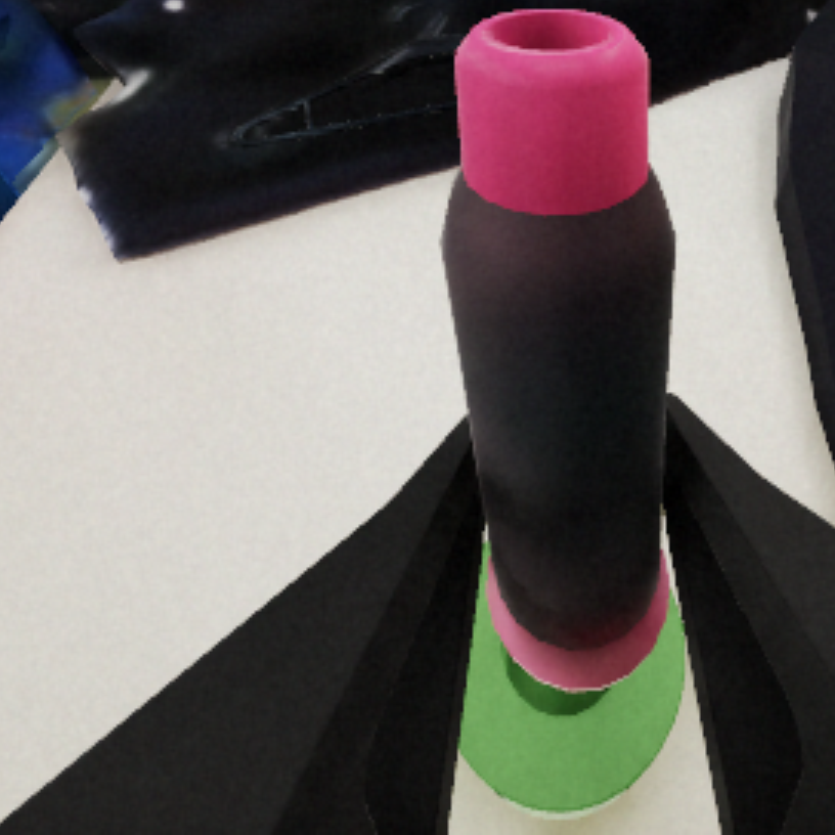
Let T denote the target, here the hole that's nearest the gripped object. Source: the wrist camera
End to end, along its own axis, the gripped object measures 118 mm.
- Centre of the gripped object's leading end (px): [577, 580]
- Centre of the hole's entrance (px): [561, 635]
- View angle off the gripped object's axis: 22 degrees

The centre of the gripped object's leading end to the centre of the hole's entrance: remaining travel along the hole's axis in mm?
Unclear when looking along the axis: roughly 74 to 98 mm. A side view would settle it.
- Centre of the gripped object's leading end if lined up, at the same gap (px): [562, 534]

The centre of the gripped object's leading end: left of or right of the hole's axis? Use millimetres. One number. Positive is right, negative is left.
+4

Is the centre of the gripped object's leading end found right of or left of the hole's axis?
Right

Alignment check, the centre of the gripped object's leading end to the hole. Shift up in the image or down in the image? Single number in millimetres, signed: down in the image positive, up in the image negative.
-10

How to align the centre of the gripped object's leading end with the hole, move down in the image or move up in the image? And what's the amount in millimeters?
Up, 10 mm

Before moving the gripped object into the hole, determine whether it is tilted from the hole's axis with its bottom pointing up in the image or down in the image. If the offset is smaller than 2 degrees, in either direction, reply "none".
Down

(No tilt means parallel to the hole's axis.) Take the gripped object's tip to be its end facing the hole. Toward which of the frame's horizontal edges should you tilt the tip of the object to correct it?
Toward the top edge
